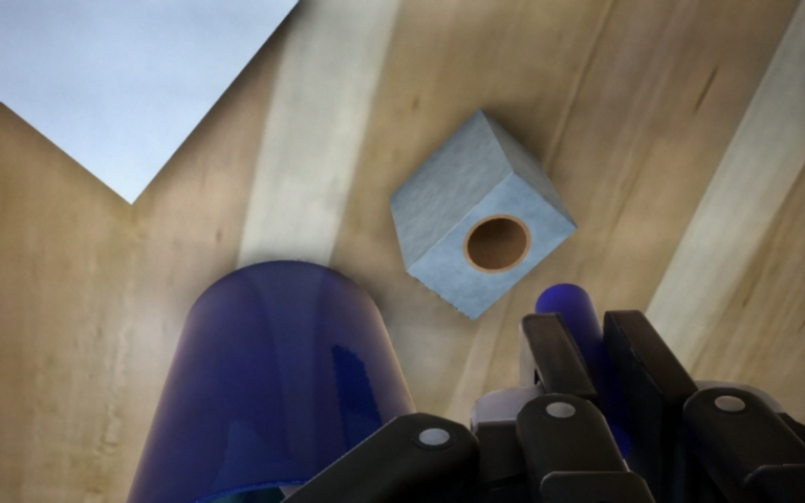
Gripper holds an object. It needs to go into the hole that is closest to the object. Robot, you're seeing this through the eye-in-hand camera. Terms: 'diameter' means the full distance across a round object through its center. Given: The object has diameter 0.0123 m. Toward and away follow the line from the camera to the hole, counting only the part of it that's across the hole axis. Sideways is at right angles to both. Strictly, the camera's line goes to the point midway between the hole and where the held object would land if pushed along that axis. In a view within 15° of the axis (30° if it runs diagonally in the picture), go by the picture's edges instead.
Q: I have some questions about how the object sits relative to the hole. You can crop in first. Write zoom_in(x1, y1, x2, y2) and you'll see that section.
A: zoom_in(440, 100, 680, 340)
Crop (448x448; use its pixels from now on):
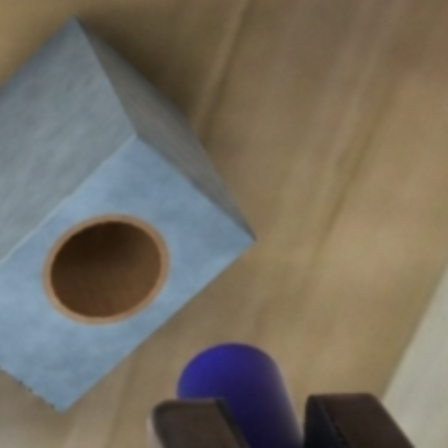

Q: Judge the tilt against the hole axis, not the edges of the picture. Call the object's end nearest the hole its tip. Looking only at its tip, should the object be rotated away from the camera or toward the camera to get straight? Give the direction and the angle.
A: Toward the camera, 9°

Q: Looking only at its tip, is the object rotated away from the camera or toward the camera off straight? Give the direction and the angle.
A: Away from the camera, 9°

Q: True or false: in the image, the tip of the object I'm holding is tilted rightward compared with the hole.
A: True

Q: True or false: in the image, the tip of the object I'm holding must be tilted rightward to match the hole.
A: False
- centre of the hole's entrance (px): (106, 270)
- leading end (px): (229, 387)
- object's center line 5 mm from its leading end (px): (236, 409)
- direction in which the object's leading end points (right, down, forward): [0.02, -0.44, 0.90]
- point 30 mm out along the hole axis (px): (162, 405)
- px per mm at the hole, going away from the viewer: 6.3
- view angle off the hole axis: 35 degrees
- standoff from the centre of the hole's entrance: 31 mm
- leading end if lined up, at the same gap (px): (165, 411)
